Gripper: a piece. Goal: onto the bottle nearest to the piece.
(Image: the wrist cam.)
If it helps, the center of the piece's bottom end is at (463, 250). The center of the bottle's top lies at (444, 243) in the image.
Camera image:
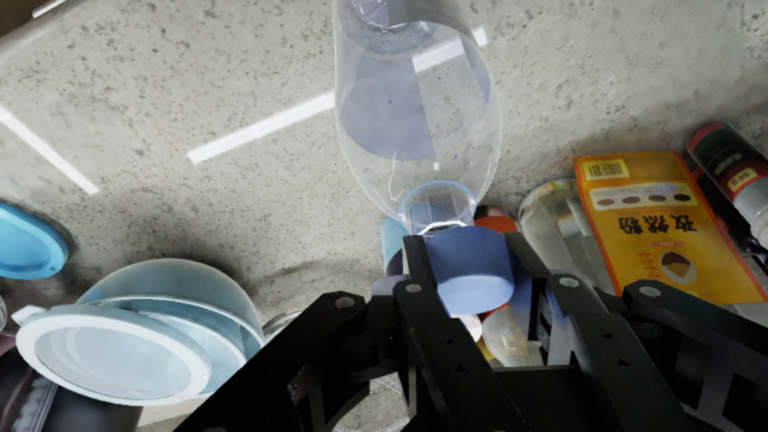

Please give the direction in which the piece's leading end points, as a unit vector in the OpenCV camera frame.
[-0.03, -0.79, 0.61]
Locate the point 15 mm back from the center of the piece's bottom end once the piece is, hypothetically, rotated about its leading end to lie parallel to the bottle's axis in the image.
(471, 284)
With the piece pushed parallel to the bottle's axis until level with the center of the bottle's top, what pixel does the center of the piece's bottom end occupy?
(460, 240)
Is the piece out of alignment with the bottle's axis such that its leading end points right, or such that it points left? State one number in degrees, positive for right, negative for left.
4
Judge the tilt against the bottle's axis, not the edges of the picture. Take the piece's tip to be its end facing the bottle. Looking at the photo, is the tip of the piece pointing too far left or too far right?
It's pointing too far right.
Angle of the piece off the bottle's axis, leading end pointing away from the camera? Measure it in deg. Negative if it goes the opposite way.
-7
